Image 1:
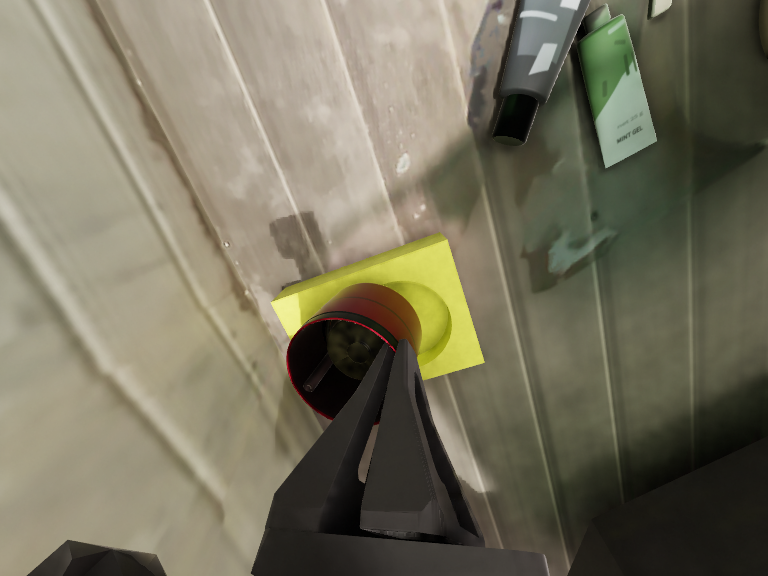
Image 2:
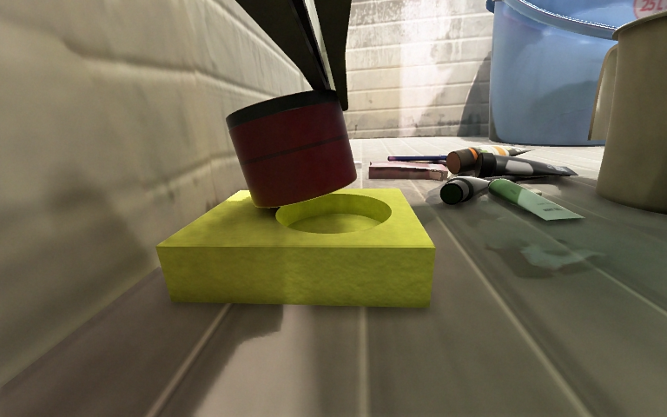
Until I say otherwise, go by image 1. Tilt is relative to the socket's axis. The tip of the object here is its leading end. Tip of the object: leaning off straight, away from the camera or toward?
Toward
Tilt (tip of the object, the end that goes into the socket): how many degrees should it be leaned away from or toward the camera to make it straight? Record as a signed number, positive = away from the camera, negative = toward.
2°
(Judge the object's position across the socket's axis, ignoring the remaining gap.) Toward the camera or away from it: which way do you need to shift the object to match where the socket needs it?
Away
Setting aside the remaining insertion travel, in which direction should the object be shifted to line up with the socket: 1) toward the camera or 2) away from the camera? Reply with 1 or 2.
2
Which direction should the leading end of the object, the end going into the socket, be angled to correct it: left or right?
left
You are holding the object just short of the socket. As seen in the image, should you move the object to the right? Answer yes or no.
Yes
